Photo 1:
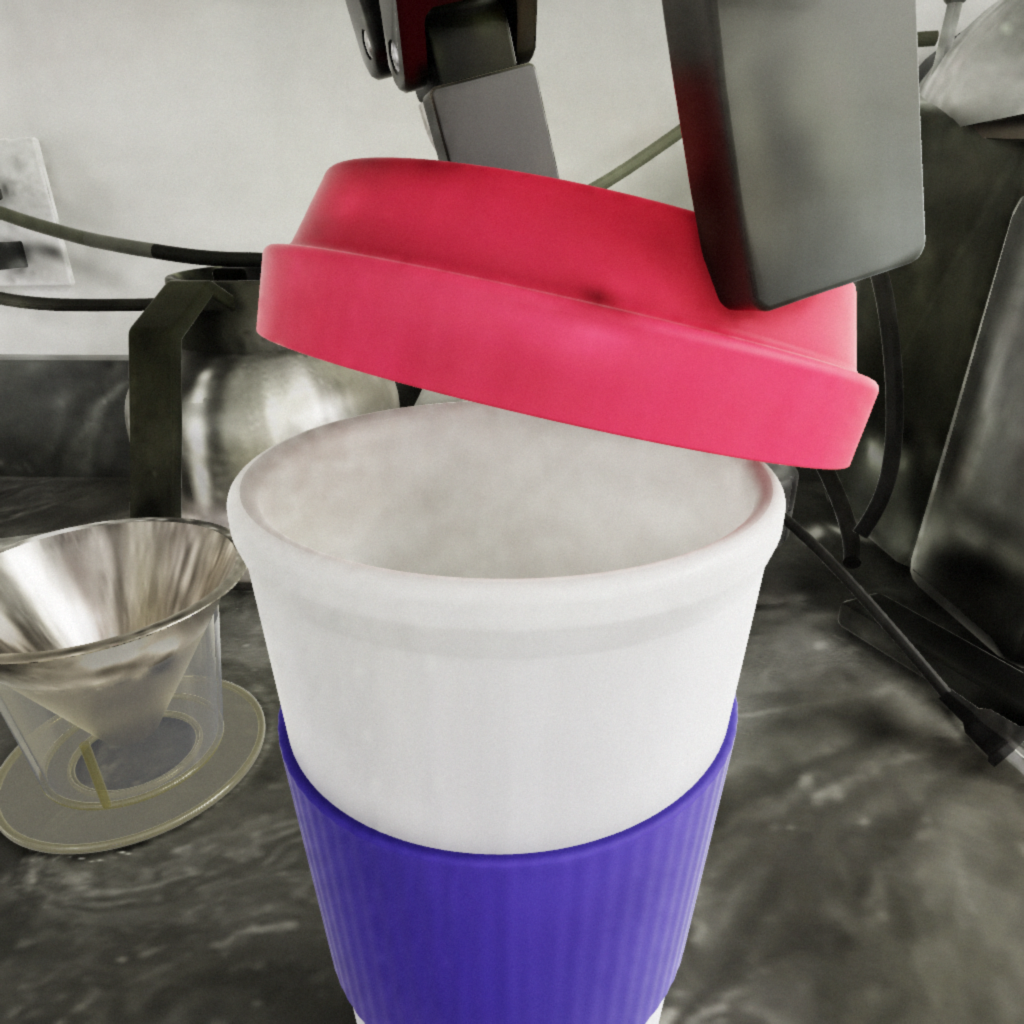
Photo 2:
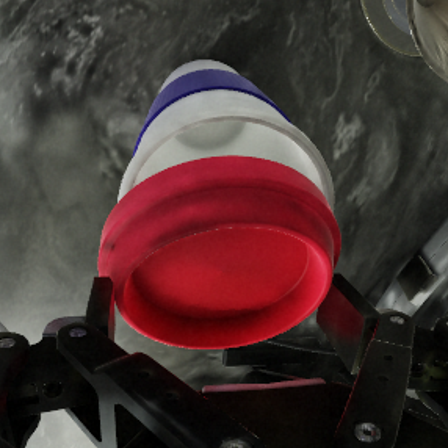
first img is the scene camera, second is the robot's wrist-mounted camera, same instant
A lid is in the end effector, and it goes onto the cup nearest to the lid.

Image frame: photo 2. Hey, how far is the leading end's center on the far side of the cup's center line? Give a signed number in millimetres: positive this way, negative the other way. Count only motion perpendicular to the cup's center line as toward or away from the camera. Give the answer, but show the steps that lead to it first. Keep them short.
Photo 2: leading end at (218, 248), cup at (228, 218)
Photo 1: leading end at (552, 390), cup at (506, 461)
Let g be the gap along the axis, d the offset away from photo 2's camera, and s the offset to the right in photo 2
s ≈ -5.7 mm
In photo 2 it looks 10.8 mm out along the axis: 0.52 g + 0.85 d + 0.03 s = 10.8
In photo 1 it looks 11.3 mm out along the axis: 0.95 g + 0.17 d + 0.27 s = 11.3
Solving: g = 12.6 mm, d = 5.2 mm
Answer: 5.2
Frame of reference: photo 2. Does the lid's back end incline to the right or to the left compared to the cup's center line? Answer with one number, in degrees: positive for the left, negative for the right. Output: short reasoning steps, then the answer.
Leading end at (218, 248)
20 mm back along its center line: (225, 291)
If it were straight, that would be at (223, 281)
The difference has a component of 0.2 px to the right
At about 2.84 px/mm, that's 0.2 / 2.84 = 0.1 mm
Its back end leans asin(0.1 / 20) = 0° that way
Answer: 0
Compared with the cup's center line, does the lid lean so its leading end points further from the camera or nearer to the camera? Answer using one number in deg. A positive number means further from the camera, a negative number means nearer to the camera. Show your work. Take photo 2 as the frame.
If it were straight, the lid would be seen about 35° from end-on
It's seen about 50° from end-on
Its back end leans 50 - 35 = 15° further from the camera, so its leading end points nearer to the camera
Answer: -15
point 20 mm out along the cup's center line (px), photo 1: (506, 341)
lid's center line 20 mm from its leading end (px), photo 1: (582, 261)
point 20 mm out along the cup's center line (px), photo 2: (233, 246)
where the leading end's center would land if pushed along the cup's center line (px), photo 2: (216, 231)
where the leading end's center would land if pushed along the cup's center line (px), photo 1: (550, 465)
